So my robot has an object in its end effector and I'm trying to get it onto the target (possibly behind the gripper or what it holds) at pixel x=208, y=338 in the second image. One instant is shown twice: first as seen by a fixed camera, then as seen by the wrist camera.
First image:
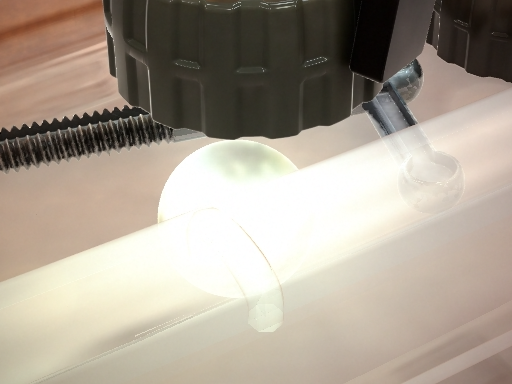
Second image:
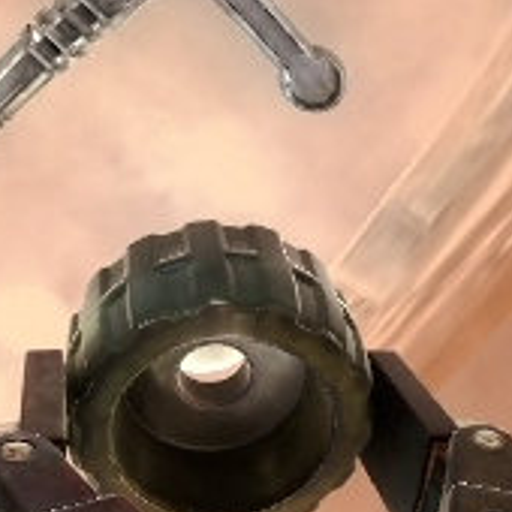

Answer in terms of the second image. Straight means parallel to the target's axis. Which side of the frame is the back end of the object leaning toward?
Left

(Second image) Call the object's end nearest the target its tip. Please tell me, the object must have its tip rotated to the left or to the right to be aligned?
To the left.

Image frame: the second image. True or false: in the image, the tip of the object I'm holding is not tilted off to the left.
True

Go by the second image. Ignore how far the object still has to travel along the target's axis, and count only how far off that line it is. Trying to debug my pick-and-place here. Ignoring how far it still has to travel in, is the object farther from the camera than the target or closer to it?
Closer

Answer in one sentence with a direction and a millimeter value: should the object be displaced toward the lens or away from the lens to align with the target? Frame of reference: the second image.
It should be displaced 9.7 mm away from the lens.

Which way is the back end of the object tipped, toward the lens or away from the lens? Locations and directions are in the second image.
Toward the lens

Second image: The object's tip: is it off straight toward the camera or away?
Away, by 1.5°.

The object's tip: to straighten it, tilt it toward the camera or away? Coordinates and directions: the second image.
Toward, by 1.5°.
